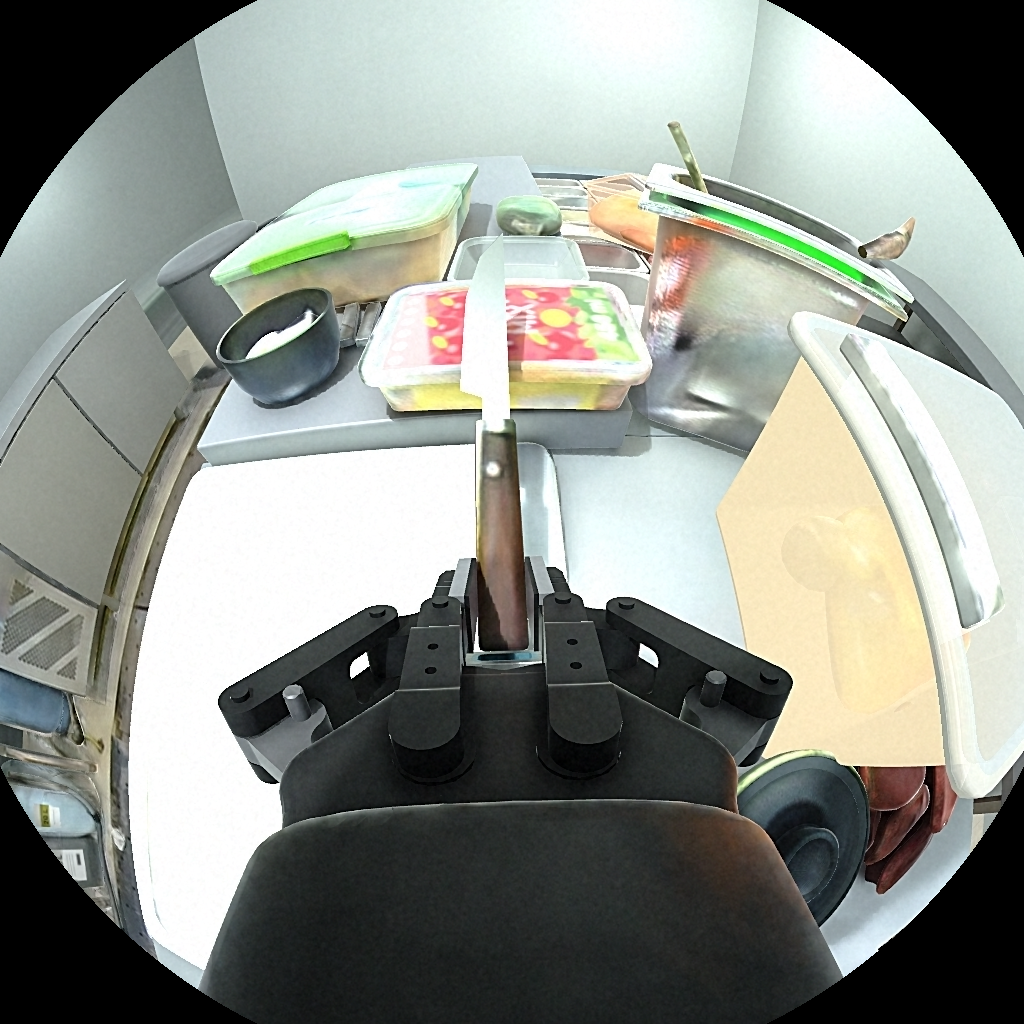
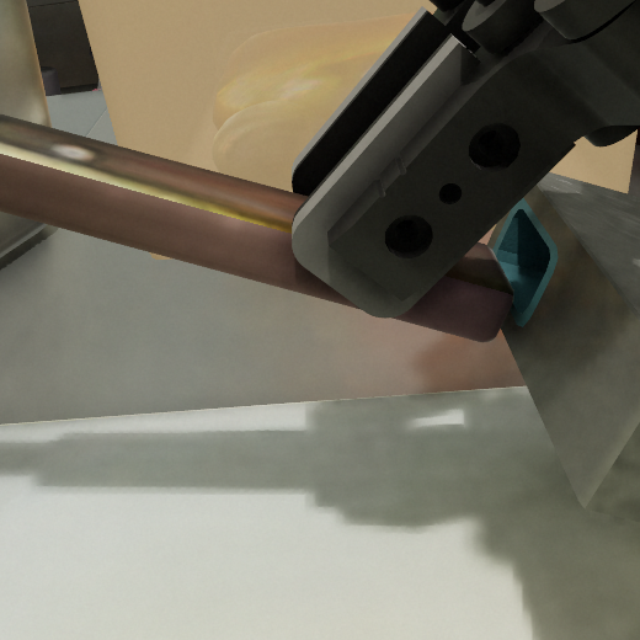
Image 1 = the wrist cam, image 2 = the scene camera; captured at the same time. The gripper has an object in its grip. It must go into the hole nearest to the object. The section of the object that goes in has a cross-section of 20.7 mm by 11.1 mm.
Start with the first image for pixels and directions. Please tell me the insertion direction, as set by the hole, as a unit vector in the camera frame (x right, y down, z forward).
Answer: [0.04, 0.99, -0.14]
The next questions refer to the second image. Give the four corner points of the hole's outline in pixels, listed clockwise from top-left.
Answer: (519, 203), (554, 255), (521, 319), (492, 261)
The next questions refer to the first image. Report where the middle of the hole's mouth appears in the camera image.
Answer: (504, 656)
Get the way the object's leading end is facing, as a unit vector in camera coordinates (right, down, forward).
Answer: [0.04, 0.99, -0.13]
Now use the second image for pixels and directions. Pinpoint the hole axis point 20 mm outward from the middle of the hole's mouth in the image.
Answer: (407, 228)
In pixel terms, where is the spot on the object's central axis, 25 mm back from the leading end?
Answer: (357, 257)
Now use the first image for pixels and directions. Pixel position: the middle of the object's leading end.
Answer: (504, 649)
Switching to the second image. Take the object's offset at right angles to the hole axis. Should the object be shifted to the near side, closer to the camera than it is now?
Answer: Yes
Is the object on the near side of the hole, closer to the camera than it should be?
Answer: No
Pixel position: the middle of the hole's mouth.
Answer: (520, 259)
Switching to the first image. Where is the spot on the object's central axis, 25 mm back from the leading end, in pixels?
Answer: (501, 590)
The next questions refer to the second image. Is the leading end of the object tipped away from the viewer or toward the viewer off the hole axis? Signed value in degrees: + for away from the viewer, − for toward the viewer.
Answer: -0.1
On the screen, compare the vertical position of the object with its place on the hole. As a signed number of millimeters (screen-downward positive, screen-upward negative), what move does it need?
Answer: -7 mm
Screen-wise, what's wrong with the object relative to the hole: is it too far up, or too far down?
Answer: It's too far down on the screen.
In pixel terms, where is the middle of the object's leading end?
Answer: (495, 294)
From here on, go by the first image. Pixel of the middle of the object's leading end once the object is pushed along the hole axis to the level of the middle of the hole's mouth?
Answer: (504, 652)
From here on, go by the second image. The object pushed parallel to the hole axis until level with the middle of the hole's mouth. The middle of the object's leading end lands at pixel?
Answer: (503, 296)
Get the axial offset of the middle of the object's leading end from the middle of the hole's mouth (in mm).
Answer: 1
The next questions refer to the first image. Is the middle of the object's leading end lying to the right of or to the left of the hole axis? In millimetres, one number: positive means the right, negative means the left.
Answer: 0
